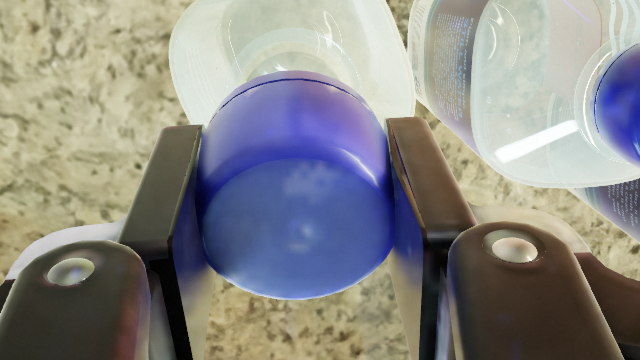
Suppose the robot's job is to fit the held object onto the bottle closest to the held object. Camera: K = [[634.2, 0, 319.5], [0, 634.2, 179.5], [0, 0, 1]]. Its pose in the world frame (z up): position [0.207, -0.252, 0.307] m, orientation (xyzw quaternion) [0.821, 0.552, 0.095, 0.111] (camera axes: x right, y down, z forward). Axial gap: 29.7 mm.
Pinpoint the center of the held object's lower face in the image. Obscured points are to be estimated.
[294, 145]
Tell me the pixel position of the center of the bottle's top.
[293, 114]
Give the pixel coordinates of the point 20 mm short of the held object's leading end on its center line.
[296, 225]
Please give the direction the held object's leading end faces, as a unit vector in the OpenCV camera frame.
[-0.05, -0.60, 0.80]
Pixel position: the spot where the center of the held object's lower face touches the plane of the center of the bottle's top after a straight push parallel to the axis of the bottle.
[294, 112]
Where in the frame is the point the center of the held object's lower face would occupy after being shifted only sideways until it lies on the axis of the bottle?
[291, 148]
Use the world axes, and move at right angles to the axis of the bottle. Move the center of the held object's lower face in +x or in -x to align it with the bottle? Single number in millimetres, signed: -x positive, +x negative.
0
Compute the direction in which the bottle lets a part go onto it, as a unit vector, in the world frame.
[0.00, 0.00, -1.00]
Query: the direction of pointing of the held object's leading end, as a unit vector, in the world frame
[-0.33, 0.11, -0.94]
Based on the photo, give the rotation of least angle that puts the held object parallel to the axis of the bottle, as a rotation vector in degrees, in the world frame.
[-7, -19, 0]
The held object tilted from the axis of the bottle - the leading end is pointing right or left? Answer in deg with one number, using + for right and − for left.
-1
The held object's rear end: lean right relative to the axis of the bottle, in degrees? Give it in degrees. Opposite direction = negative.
1
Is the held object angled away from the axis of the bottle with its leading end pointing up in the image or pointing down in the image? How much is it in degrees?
up, 20 degrees
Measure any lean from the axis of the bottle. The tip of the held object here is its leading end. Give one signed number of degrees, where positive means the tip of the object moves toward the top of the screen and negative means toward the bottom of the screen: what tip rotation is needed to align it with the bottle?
-20
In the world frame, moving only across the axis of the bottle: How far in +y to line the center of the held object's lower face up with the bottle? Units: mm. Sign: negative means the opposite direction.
-1
